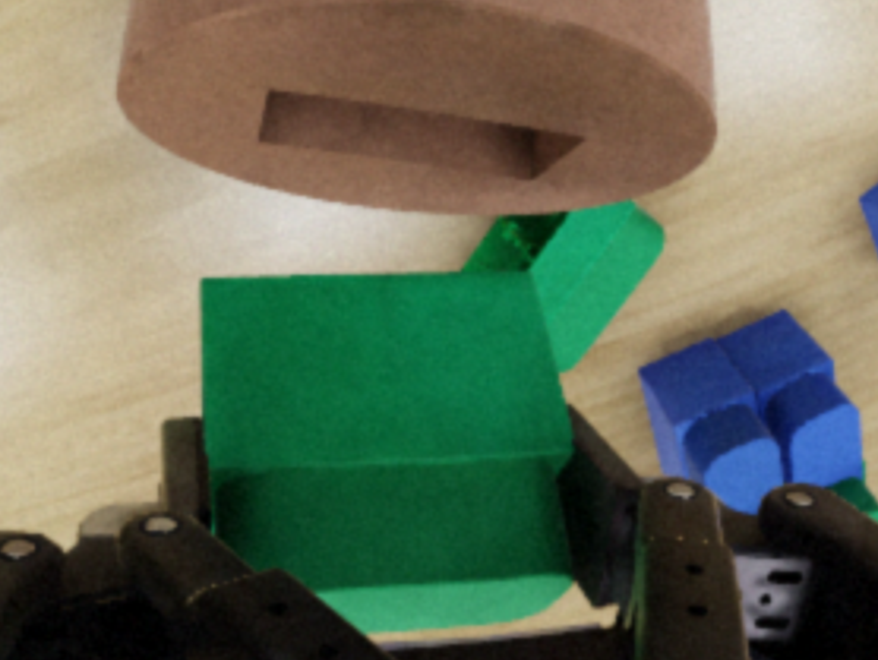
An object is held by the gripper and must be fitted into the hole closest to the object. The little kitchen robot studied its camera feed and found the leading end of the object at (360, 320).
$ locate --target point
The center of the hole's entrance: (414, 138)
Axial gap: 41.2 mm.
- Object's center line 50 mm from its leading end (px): (391, 565)
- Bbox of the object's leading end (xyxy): [199, 269, 533, 366]
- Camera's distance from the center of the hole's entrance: 20.2 cm
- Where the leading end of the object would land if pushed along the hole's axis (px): (377, 121)
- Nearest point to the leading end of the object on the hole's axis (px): (400, 330)

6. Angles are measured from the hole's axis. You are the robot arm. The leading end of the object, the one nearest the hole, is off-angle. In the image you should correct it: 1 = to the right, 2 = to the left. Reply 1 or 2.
1

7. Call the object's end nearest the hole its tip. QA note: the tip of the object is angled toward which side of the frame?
Left

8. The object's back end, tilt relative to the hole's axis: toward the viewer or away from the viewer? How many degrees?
Toward, 26°

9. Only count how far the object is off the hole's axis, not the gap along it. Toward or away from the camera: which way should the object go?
Away from the camera

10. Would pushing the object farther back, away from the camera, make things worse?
No

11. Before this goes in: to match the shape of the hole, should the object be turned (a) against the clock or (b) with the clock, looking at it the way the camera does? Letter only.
b
